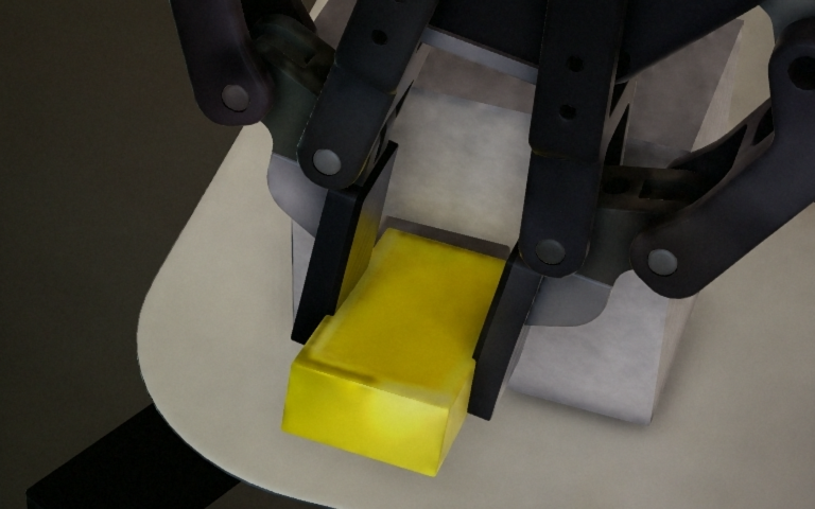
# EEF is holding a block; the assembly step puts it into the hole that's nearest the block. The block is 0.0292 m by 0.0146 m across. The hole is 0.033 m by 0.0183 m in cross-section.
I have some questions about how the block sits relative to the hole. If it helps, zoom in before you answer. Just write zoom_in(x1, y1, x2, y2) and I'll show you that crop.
zoom_in(220, 9, 720, 509)
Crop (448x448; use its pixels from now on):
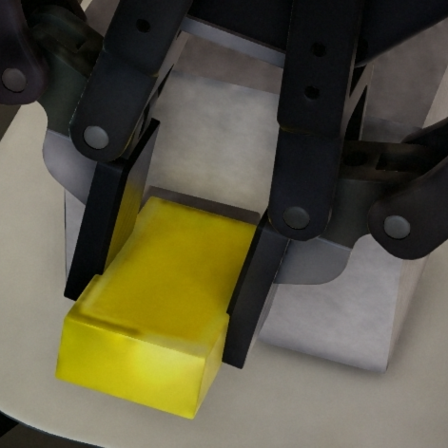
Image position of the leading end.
(207, 240)
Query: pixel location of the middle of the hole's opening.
(188, 226)
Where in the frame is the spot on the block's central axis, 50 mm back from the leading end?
(143, 344)
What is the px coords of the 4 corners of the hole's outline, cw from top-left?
(121, 178), (260, 212), (255, 273), (120, 238)
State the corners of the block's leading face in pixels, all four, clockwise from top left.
(150, 194), (275, 229), (263, 286), (140, 250)
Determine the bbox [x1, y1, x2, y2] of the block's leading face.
[140, 194, 275, 286]
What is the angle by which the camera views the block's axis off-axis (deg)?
29.4 degrees
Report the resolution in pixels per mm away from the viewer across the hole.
3.1
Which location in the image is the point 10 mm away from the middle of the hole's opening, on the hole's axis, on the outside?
(174, 253)
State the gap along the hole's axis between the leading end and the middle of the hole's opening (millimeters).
3.9 mm
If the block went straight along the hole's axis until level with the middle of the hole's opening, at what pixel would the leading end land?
(212, 229)
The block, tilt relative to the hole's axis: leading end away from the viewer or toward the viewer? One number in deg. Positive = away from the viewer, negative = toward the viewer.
15.1
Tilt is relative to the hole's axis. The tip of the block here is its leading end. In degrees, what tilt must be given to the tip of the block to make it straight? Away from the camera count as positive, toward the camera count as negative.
-15.1°
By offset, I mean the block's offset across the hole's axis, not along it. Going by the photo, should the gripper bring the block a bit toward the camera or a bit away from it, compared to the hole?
A bit away from the camera, 2.4 mm.
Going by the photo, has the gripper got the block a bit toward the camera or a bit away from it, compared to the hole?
A bit toward the camera, 2.4 mm.
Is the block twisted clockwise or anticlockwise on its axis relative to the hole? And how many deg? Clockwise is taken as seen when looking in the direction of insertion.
clockwise, 3.5 degrees
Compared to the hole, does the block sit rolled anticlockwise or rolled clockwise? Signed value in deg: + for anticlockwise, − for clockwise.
-3.5
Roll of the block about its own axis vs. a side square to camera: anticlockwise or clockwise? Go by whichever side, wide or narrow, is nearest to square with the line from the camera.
anticlockwise
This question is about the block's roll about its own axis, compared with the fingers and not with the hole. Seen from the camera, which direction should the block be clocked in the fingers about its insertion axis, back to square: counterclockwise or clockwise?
clockwise
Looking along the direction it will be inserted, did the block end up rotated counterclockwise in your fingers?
Yes
